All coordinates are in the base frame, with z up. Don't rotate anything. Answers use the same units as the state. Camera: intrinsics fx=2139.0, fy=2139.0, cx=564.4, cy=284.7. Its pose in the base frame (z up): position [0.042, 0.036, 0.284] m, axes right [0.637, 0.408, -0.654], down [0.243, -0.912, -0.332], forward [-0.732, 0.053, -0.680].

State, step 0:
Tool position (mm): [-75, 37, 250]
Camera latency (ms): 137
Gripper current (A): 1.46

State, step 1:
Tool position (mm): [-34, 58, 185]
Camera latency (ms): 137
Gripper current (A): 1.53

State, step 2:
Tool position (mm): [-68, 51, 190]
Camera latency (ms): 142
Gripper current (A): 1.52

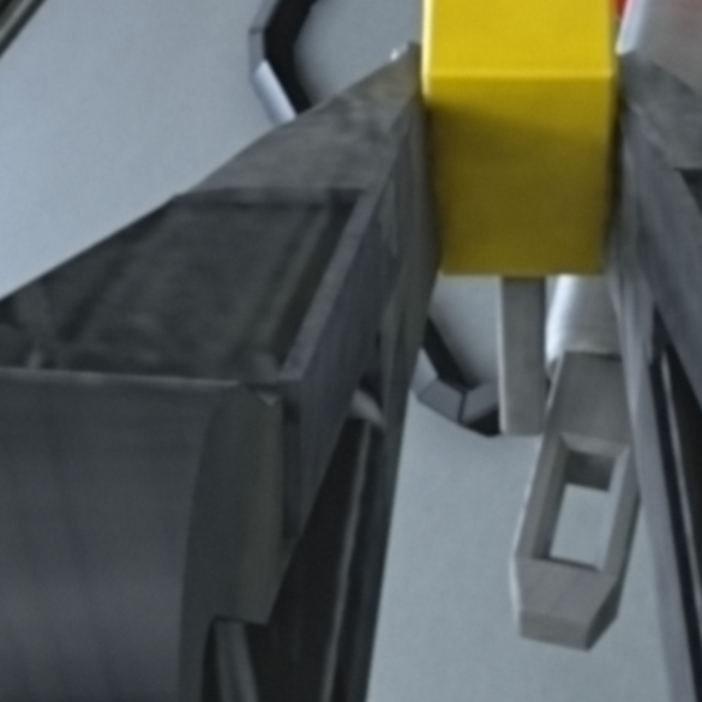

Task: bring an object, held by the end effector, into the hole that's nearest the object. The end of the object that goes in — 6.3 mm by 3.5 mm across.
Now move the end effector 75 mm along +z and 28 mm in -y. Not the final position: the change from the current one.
[0, -28, 75]
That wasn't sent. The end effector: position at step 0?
[-75, 37, 250]
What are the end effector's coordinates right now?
[-68, 51, 190]
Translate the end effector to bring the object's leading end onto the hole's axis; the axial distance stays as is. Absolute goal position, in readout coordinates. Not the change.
[-61, 47, 187]
